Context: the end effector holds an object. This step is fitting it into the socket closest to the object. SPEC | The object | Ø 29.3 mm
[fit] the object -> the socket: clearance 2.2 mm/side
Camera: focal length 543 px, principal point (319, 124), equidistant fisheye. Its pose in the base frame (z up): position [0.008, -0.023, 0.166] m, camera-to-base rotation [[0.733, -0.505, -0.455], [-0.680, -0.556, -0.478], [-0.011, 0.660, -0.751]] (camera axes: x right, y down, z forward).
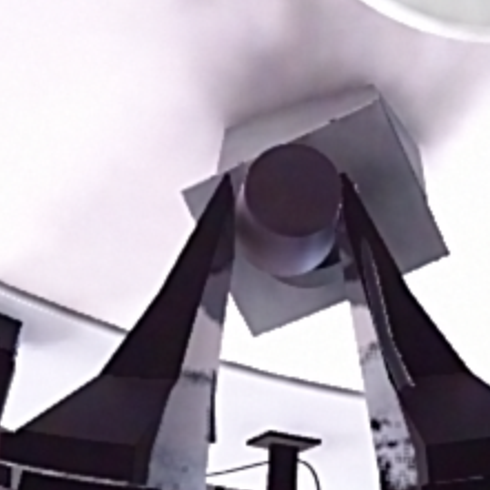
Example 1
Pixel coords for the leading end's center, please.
(284, 223)
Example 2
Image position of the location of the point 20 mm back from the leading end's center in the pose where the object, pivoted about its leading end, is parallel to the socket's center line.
(273, 239)
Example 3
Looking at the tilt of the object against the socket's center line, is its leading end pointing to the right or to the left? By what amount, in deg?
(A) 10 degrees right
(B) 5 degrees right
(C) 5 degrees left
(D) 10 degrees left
D
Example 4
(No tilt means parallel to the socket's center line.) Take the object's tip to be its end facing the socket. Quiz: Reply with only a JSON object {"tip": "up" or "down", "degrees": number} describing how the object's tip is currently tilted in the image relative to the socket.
{"tip": "down", "degrees": 24}
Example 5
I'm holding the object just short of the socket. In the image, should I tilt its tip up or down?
Up
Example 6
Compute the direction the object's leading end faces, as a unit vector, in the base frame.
[-0.70, -0.58, -0.42]
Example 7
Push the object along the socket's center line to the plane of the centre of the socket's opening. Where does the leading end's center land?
(287, 219)
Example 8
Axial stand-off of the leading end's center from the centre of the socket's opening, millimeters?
Hard to tell when looking along the axis: roughly 0 to 11 mm. A look from the side would settle it.
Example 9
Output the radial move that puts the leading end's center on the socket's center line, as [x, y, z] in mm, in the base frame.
[1.9, -5.6, 2.8]
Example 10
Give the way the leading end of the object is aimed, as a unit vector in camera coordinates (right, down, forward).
[-0.12, 0.40, 0.91]
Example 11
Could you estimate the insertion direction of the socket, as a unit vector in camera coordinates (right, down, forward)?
[0.07, -0.01, 1.00]
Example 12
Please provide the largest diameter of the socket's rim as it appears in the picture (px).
116
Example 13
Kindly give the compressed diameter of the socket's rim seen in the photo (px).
112
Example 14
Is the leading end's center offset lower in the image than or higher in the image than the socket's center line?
Higher
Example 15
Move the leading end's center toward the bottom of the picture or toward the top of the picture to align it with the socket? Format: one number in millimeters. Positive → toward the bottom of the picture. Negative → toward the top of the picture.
4.0
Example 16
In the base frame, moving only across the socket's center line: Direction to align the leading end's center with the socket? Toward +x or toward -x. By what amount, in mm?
1.9 mm +x
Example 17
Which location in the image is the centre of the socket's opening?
(305, 233)
